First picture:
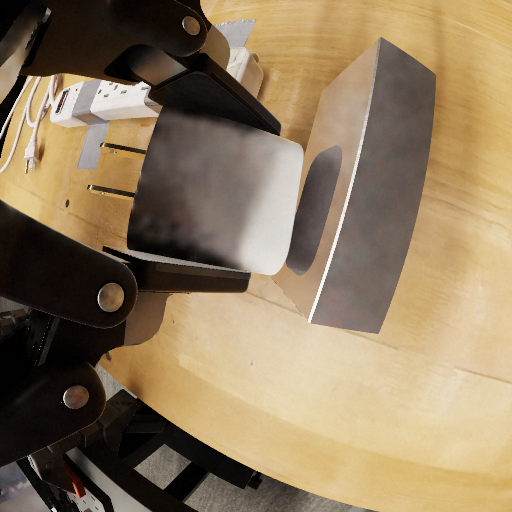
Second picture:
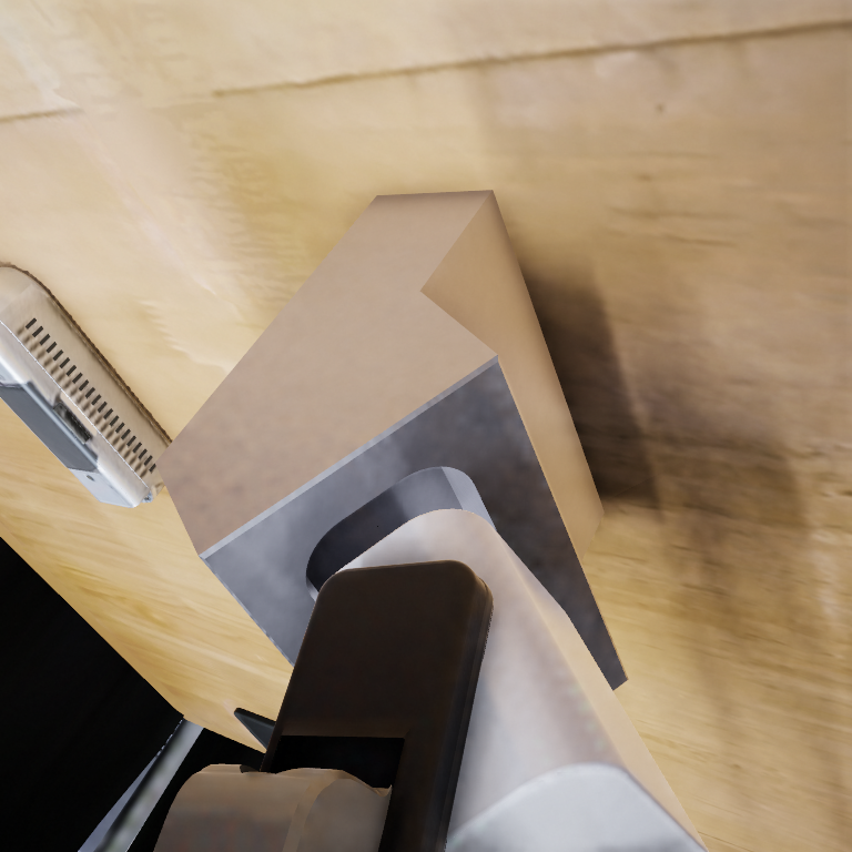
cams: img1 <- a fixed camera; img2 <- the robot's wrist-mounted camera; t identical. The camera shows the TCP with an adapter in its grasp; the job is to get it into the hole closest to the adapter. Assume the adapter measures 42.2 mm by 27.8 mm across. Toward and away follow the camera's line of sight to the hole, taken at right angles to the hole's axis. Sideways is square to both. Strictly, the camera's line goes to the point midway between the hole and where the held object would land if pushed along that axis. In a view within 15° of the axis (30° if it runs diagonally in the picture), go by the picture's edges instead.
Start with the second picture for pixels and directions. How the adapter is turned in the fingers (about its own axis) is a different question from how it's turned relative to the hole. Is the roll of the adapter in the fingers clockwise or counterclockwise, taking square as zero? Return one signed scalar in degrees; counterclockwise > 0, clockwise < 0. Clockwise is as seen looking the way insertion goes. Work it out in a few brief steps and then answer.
Across its leading end, its midline runs from [373, 674] to [527, 567]
Square in the fingers, that would run from [372, 673] to [528, 568]
So it's rolled about 1° counterclockwise
Answer: +1

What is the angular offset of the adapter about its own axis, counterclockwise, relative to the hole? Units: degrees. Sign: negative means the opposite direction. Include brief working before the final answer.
Across its leading end, its midline runs from [373, 674] to [527, 567]
Matched to the hole, that would run from [365, 666] to [534, 576]
So it's rolled about 10° counterclockwise
Answer: +10

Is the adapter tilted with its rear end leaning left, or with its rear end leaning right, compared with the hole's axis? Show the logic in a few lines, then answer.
Leading end at [450, 621]
30 mm back along its center line: [529, 797]
If it were straight, that would be at [567, 778]
The difference has a component of 41.6 px left
At about 8.34 px/mm, that's 41.6 / 8.34 = 5.0 mm
Its rear end leans asin(5.0 / 30) = 10° that way, so its leading end points right
Answer: left

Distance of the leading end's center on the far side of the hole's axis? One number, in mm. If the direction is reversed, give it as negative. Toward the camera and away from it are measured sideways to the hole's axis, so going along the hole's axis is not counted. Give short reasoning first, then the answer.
The second picture: leading end at [450, 621], hole at [423, 588]
The first picture: leading end at [276, 208], hole at [311, 208]
Let g be the gap along the axis, d the offset away from the second picture's camera, and s the offset to the right in the second picture
s ≈ 0.2 mm
In the second picture it looks 6.2 mm out along the axis: 0.75 g + 0.66 d = 6.2
In the first picture it looks 3.6 mm across the axis (down is positive): -0.98 d + 0.18 s = 3.6
Solving: g = 11.5 mm, d = -3.6 mm
Answer: -3.6
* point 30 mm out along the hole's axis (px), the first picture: [223, 181]
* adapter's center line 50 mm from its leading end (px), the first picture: [118, 171]
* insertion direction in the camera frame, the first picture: [0.95, 0.25, 0.20]
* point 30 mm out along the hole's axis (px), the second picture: [526, 725]
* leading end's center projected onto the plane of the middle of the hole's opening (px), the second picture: [415, 575]
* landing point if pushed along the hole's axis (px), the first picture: [308, 218]
